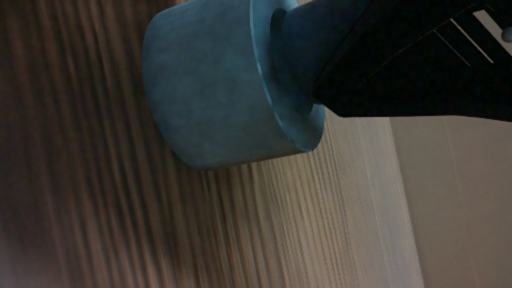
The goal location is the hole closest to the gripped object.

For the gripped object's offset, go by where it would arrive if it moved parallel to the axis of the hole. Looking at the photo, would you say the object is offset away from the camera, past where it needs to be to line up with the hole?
No
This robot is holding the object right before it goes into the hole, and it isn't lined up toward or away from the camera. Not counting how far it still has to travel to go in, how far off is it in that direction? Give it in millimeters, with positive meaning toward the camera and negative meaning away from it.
+2 mm
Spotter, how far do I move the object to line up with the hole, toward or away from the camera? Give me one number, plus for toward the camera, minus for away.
-2 mm
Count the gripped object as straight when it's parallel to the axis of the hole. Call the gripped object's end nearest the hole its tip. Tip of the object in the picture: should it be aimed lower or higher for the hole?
higher
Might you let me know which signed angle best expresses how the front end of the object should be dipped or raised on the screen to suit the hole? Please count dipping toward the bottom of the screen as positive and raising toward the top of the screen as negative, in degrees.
-3°
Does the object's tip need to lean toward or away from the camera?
It needs to lean toward the camera.
